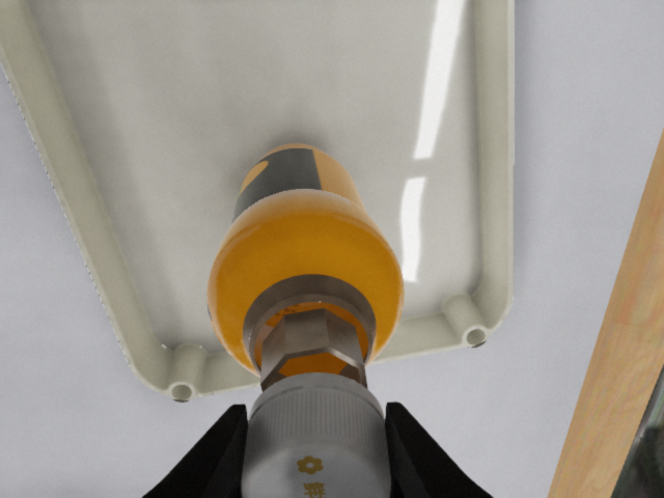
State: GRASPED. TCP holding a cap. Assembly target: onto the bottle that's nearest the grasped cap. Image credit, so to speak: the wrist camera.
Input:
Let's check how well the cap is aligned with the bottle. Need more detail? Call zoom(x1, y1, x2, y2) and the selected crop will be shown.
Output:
zoom(210, 238, 470, 498)
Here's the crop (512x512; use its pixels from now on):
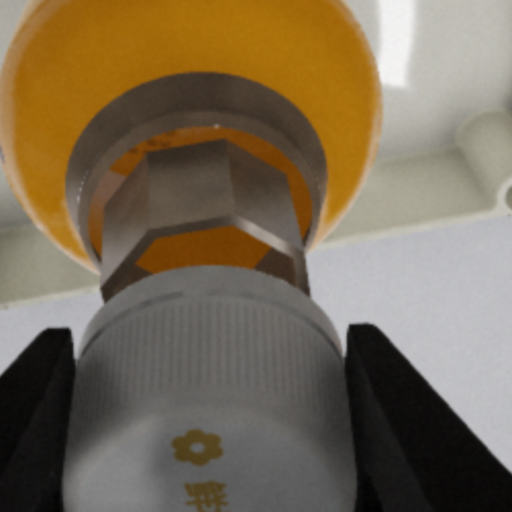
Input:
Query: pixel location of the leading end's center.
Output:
[210, 365]
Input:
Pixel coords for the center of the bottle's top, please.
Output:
[209, 303]
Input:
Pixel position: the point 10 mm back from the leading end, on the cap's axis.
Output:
[210, 436]
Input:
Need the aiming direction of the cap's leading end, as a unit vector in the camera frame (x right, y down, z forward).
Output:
[-0.02, -0.47, 0.88]
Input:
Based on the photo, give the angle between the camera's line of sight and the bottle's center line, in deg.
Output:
41.4 degrees
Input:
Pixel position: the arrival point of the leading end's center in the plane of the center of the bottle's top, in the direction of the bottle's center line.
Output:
[208, 343]
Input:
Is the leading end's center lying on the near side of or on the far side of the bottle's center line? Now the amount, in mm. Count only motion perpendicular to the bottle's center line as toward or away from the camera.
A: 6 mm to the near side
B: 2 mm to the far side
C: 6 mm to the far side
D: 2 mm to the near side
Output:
C
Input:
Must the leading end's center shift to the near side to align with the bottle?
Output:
Yes
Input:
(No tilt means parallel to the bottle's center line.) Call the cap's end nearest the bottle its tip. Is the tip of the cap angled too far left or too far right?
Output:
Too far right
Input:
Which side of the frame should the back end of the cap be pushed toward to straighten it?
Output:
Right
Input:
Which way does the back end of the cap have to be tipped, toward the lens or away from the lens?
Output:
Toward the lens
